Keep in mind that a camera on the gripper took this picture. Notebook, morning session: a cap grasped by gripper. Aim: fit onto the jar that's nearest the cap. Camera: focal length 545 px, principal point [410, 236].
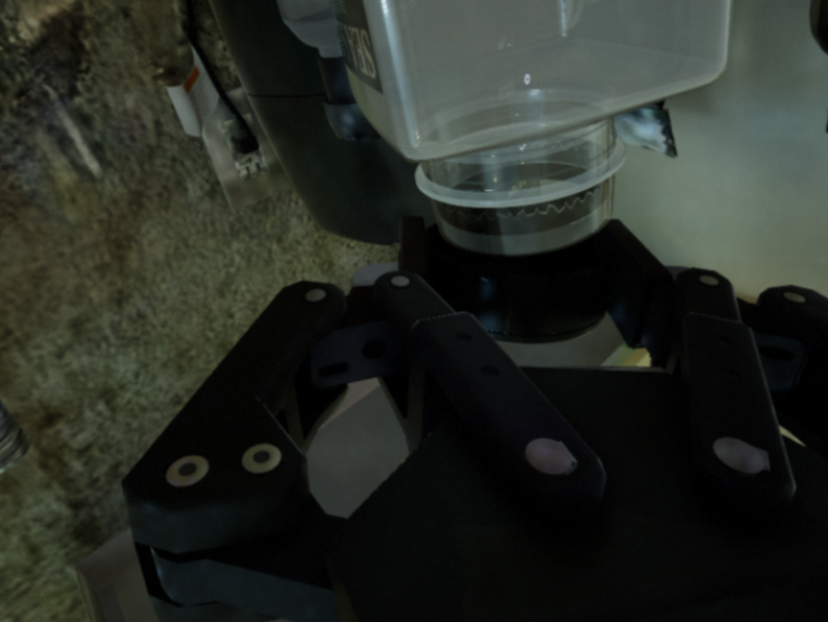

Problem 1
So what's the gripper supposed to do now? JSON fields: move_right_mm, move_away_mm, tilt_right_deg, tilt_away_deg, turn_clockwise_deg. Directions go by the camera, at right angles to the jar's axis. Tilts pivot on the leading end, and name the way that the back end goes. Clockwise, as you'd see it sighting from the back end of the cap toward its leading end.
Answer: {"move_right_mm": 2.8, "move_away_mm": 0.8, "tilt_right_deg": 11, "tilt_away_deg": 10, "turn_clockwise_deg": 0}
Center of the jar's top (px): [522, 212]
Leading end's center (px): [515, 239]
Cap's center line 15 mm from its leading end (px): [511, 287]
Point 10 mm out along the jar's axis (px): [525, 243]
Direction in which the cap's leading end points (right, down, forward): [0.02, -0.95, -0.32]
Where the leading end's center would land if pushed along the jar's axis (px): [512, 215]
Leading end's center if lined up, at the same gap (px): [525, 237]
